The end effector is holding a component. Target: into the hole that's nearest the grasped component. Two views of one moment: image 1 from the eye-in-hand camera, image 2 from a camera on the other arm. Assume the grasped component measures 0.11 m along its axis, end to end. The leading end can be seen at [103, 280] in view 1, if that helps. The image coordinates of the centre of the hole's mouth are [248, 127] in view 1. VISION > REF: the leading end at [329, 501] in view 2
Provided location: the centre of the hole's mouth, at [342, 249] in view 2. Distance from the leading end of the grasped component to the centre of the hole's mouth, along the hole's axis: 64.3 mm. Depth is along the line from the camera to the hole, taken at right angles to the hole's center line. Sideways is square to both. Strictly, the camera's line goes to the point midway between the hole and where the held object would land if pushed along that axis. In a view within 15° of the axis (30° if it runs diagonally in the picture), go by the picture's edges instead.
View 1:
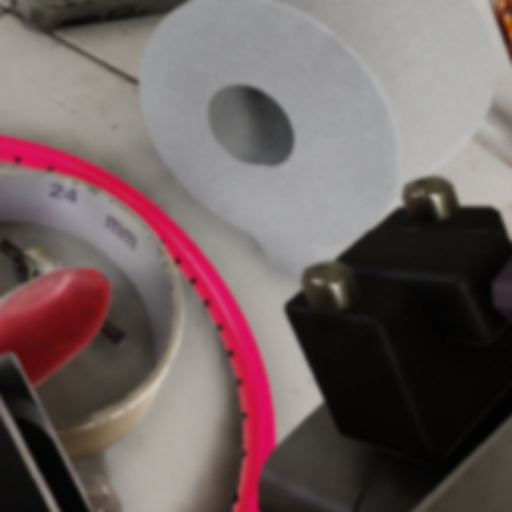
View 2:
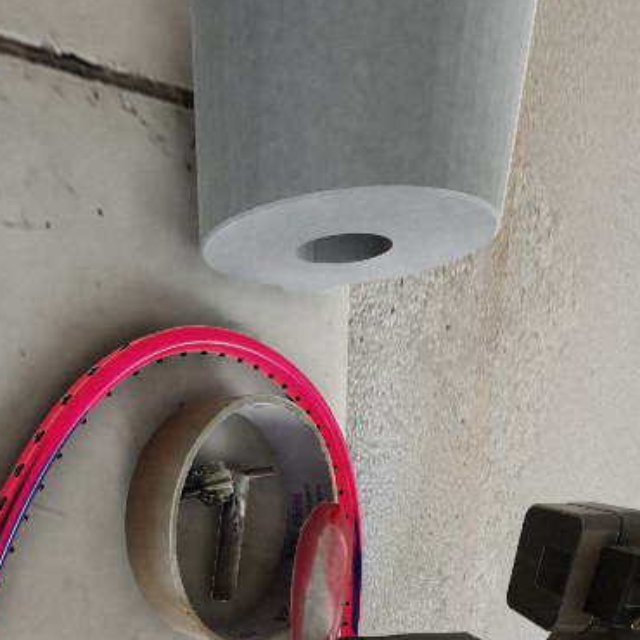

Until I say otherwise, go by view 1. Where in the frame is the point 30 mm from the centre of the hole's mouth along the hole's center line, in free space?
[176, 179]
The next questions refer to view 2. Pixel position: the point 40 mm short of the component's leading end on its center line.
[316, 615]
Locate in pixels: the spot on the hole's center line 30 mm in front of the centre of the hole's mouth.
[335, 380]
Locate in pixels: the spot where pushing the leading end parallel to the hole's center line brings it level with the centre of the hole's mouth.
[343, 260]
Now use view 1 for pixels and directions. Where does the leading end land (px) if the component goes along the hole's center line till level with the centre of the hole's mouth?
[267, 156]
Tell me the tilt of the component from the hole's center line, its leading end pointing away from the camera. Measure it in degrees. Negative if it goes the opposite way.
-3
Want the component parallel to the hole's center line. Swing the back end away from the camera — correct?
no
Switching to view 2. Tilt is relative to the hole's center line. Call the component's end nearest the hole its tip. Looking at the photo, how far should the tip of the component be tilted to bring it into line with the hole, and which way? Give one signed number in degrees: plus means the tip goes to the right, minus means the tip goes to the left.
-3°
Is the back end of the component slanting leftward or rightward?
It slants leftward.
